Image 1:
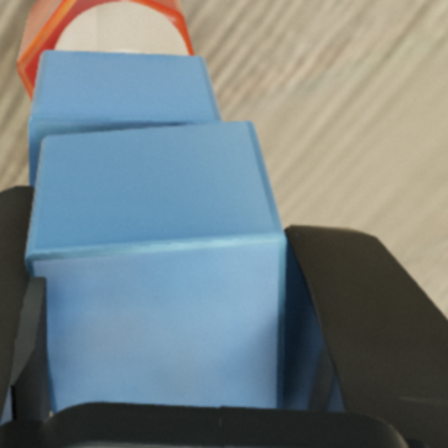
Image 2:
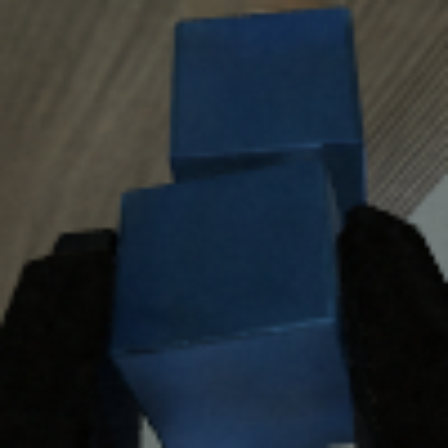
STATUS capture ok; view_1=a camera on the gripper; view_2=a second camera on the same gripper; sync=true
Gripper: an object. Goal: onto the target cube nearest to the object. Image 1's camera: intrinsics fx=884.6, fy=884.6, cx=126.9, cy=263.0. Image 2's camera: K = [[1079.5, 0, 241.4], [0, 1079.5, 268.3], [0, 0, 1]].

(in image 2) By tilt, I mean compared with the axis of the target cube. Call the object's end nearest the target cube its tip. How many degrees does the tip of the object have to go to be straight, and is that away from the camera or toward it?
3.8°, toward the camera

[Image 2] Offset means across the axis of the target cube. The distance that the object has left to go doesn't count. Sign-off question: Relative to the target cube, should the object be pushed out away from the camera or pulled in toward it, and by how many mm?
In toward the camera, 1.3 mm

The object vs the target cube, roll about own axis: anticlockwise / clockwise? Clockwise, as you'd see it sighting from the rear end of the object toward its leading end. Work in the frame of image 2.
Anticlockwise

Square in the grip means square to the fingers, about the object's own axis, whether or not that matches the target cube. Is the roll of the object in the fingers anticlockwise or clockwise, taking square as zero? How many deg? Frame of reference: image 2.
Anticlockwise, 6.7°

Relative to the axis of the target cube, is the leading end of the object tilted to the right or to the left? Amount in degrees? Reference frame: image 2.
Left, 0.3°
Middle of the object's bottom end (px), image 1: [154, 217]
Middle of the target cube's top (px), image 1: [122, 209]
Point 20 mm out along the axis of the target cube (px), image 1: [125, 281]
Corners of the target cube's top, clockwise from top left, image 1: [26, 115], [227, 122], [207, 292], [29, 287]
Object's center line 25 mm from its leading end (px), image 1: [161, 325]
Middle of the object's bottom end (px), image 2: [244, 240]
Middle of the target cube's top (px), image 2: [273, 215]
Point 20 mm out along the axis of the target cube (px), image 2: [276, 325]
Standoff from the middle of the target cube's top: 3.7 mm
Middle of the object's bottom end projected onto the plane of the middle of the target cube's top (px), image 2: [244, 221]
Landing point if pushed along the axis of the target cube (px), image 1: [153, 205]

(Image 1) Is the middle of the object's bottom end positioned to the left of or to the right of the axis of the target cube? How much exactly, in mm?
Right, 4.7 mm
